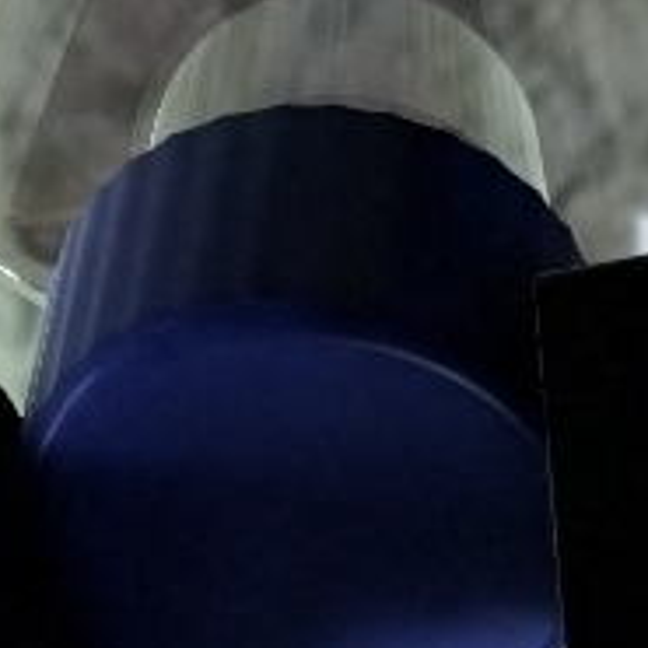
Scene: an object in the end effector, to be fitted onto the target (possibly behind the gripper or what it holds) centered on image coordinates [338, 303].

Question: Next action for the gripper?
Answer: Tilt the object's back end 12 deg toward the camera, pivoting on its leading end. Move the object 1 mm right. Then guide it straight on.
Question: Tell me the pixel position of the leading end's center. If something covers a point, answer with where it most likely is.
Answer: (322, 336)
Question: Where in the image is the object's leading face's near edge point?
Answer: (329, 103)
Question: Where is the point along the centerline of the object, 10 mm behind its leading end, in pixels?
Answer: (312, 457)
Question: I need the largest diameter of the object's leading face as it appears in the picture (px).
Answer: 557
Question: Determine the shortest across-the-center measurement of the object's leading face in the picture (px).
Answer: 436
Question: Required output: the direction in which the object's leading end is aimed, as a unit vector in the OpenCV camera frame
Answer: [0.10, -0.49, 0.86]
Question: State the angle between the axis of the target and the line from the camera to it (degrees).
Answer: 26
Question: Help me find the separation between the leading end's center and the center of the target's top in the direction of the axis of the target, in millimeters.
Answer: 5
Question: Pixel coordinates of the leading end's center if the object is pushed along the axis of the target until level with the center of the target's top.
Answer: (324, 301)
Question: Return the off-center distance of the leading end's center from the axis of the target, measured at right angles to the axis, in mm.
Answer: 1
